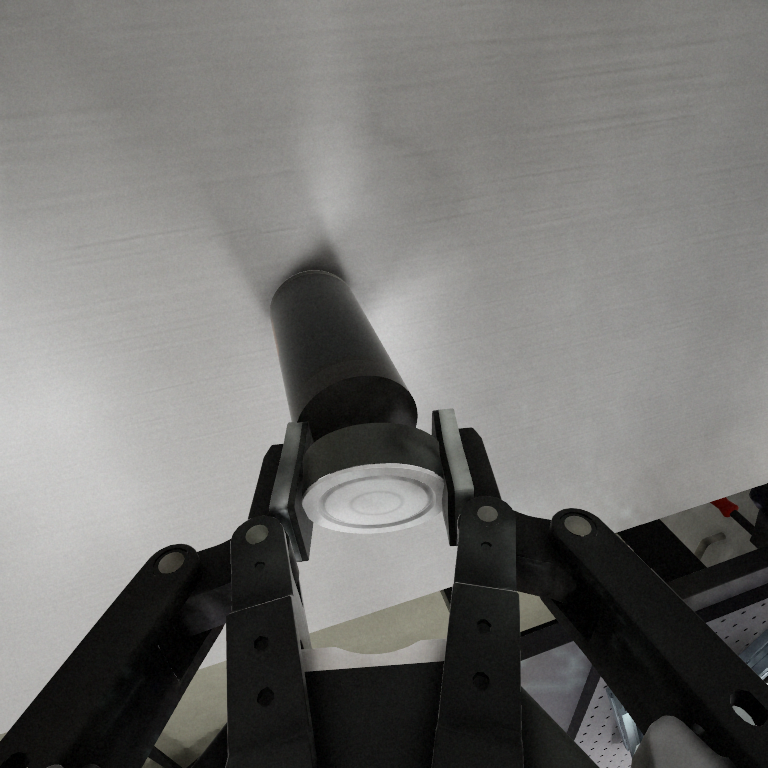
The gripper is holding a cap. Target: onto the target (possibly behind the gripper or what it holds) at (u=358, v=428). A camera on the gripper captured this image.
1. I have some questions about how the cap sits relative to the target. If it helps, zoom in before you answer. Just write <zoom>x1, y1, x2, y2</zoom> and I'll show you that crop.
<zoom>220, 310, 470, 560</zoom>
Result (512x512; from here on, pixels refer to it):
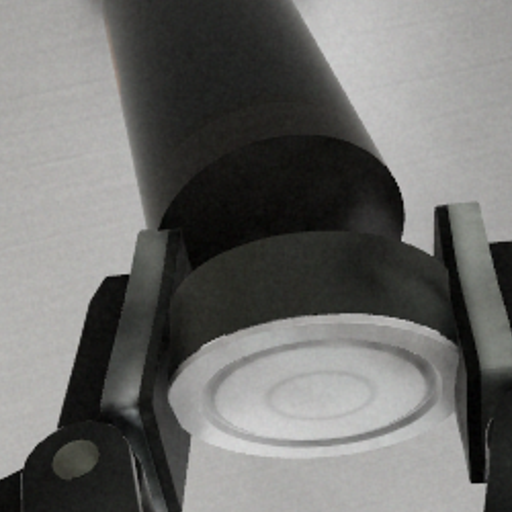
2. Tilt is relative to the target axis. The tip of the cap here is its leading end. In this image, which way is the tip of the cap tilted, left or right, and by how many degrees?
Right, 15 degrees
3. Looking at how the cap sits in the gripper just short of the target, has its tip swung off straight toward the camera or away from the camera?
Its tip has swung 13° toward the camera.
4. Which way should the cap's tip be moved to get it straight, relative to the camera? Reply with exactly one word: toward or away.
away
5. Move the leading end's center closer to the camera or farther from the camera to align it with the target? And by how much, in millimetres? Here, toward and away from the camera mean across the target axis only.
Farther, 1.5 mm
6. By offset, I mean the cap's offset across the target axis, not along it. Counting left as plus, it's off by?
-0.6 mm
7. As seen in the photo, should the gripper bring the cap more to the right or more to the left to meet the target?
It should bring it more to the left.
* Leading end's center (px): (314, 312)
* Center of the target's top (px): (283, 243)
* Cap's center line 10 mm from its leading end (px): (319, 377)
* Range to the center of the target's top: 15.3 cm
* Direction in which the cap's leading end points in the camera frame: [-0.08, -0.77, 0.63]
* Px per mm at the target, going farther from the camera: 4.8
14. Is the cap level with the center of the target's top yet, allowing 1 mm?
No
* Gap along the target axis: 18.0 mm
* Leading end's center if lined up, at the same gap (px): (313, 321)
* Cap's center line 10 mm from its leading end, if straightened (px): (334, 363)
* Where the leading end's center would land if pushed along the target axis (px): (284, 234)
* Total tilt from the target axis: 20°
